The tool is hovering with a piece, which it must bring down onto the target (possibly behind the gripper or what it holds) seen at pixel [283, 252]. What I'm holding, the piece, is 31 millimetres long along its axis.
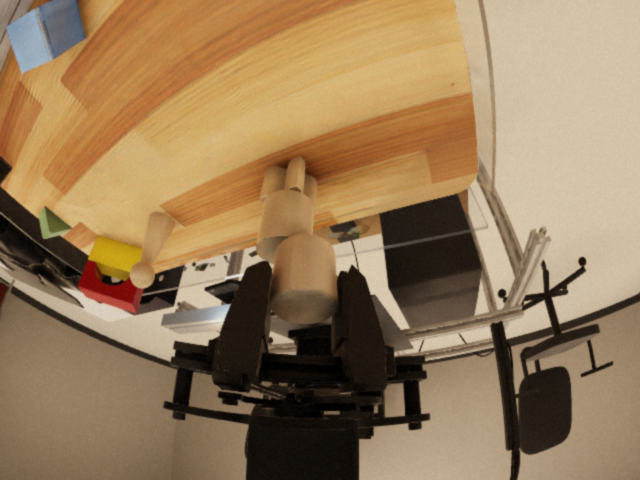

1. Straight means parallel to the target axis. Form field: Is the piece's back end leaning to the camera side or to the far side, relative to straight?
The back end leans 11° to the camera side.
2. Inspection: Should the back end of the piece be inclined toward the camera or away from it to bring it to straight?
The back end should be inclined 11° away from the camera.
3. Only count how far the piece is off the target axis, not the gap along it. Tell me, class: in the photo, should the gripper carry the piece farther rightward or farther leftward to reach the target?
It should carry it farther leftward.
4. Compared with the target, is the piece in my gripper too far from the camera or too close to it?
It's too close to the camera.
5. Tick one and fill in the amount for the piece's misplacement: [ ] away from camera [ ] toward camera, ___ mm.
Toward camera, 5.3 mm
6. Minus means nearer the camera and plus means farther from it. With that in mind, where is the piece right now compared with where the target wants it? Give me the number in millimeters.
-5.3 mm
